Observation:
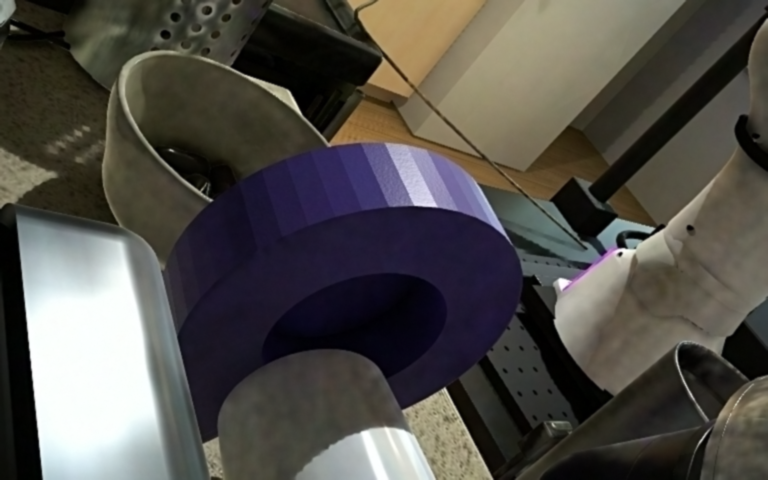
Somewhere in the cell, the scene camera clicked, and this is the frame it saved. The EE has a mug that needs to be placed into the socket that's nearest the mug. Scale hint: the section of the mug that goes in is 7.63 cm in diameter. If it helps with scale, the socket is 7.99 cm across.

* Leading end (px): x=301, y=400
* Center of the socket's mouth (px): x=356, y=338
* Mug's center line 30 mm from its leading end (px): x=320, y=461
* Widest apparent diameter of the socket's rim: 193 px
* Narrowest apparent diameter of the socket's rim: 107 px
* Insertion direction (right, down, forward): [-0.30, -0.71, 0.63]
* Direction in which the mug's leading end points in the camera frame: [-0.31, -0.67, 0.68]
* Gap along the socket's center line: 9.0 mm
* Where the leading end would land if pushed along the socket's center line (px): x=296, y=383
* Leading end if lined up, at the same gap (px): x=362, y=355
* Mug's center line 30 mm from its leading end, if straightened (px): x=319, y=464
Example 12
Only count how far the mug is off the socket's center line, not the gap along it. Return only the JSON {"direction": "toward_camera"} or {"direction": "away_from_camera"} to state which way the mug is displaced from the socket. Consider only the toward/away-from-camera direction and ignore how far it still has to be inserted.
{"direction": "away_from_camera"}
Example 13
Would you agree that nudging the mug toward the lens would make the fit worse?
No
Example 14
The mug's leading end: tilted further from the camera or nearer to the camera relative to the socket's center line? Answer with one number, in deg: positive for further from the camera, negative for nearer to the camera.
+3
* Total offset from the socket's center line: 35.0 mm
